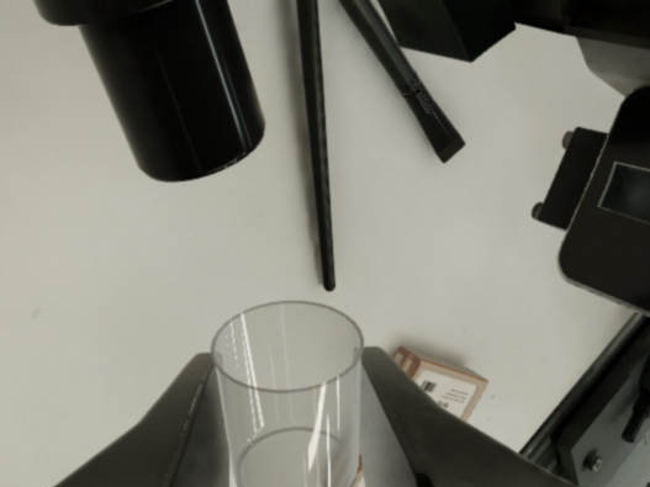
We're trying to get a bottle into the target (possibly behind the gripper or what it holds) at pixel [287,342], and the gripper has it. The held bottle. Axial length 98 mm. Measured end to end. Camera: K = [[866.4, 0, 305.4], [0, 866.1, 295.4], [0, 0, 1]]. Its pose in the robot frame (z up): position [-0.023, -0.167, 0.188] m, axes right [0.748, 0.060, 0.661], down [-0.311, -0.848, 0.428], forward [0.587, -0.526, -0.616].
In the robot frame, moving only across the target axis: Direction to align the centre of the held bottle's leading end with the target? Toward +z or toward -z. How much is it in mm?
+z, 0.4 mm
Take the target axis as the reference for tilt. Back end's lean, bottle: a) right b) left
b
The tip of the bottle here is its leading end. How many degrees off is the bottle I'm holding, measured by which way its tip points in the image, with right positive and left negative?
13°
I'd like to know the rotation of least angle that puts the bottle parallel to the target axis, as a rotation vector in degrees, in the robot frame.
[5, 0, -12]
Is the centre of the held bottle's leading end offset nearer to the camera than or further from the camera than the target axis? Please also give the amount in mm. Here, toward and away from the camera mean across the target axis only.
Nearer, 5.7 mm
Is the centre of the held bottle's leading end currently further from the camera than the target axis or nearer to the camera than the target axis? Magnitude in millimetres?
Nearer, 5.7 mm
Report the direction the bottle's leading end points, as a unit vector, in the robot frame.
[0.30, -0.95, 0.14]
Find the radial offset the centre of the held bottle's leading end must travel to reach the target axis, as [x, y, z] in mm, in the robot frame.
[10.2, 1.0, 0.4]
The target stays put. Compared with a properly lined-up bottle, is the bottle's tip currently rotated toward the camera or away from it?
The tip is rotated 3° away from the camera.
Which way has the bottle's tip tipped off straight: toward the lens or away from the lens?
Away from the lens, by 3°.
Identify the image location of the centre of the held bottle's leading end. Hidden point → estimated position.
(204, 150)
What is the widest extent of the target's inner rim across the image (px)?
146 px
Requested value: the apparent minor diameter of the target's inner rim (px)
86 px
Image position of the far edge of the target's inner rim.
(281, 302)
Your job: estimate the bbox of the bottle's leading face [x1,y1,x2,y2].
[140, 116, 269, 187]
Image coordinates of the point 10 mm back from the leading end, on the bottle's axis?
(175, 73)
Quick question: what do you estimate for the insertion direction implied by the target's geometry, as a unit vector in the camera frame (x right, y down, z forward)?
[0.04, 0.83, 0.55]
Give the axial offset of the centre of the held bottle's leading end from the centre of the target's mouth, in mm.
33.8 mm
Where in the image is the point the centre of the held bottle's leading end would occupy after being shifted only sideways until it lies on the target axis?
(272, 126)
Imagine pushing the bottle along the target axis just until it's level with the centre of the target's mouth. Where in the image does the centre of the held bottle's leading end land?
(230, 371)
